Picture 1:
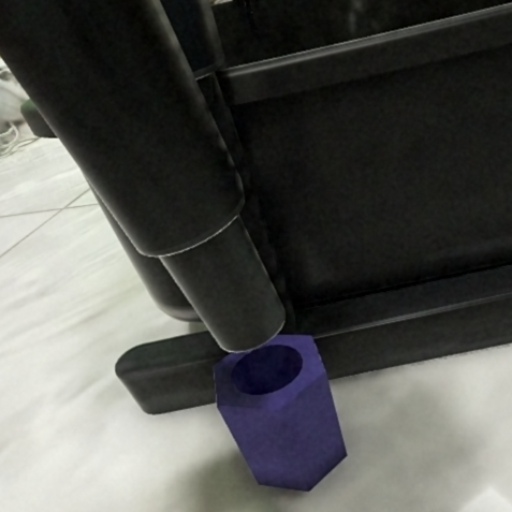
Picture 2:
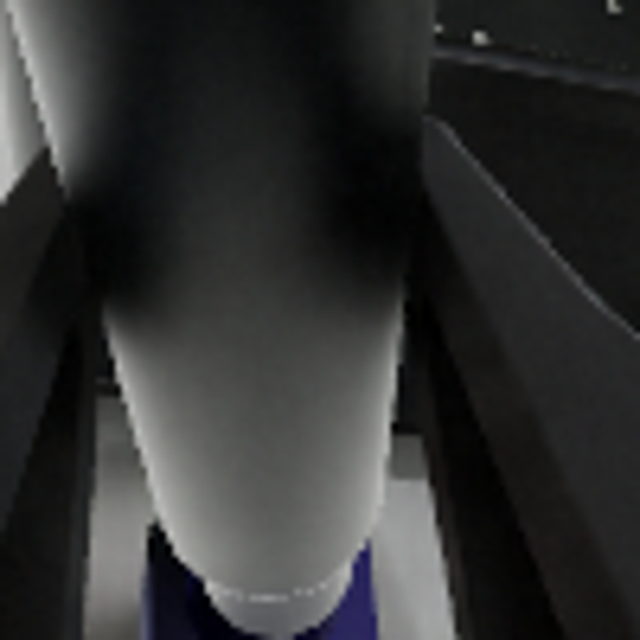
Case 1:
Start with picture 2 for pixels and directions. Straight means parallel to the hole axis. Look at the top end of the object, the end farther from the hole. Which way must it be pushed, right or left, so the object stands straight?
Right

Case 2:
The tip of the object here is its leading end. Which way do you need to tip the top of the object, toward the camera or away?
away

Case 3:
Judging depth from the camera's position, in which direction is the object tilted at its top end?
Toward the camera's position

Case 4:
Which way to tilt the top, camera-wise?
Away from the camera.
